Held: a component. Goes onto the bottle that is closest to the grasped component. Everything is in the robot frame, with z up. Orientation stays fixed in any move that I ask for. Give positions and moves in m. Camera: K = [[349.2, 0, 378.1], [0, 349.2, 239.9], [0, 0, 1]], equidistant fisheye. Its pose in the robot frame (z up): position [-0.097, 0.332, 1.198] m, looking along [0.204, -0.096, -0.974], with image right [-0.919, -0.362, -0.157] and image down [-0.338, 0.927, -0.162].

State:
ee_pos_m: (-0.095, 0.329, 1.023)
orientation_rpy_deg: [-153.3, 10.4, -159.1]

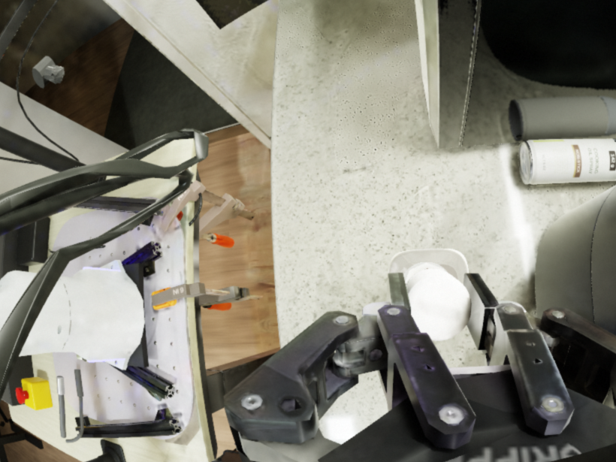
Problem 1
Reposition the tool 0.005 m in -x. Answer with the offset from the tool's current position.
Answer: (-0.005, 0.000, 0.000)
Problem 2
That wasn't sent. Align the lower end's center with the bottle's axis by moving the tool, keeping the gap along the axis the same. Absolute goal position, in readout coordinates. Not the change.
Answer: (-0.090, 0.324, 1.023)
